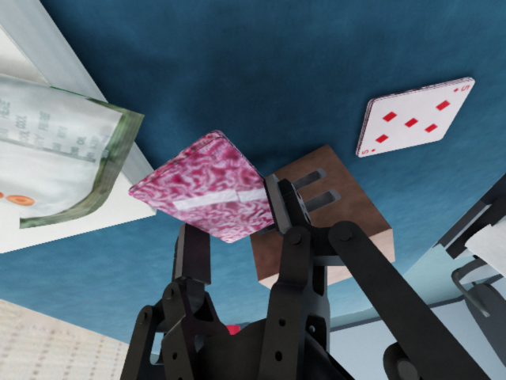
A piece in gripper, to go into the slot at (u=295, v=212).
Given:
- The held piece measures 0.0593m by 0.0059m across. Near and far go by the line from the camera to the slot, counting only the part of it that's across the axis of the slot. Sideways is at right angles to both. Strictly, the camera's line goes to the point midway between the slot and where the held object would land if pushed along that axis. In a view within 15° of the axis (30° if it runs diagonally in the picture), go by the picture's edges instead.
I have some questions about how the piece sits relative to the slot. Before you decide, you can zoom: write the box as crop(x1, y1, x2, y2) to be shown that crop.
crop(120, 50, 410, 340)
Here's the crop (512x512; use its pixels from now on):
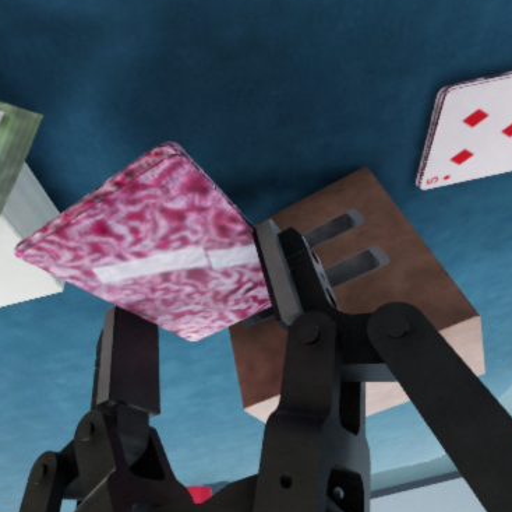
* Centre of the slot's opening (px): (309,287)
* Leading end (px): (246,311)
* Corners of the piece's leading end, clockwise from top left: (194,330), (300,278), (305,290), (196,342)
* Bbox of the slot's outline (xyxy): [248, 252, 379, 321]
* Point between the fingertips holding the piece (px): (199,284)
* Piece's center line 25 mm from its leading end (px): (215,290)
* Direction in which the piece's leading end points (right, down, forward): [0.51, 0.46, 0.73]
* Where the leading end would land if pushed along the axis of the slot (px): (260,325)

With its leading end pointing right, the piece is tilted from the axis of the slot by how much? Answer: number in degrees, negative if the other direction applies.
5

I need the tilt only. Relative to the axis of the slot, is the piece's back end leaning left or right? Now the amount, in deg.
Left, 5 deg

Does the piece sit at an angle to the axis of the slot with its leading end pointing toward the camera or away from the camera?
Away

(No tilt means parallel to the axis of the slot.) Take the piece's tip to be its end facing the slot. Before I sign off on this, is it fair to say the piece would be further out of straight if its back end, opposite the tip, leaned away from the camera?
No
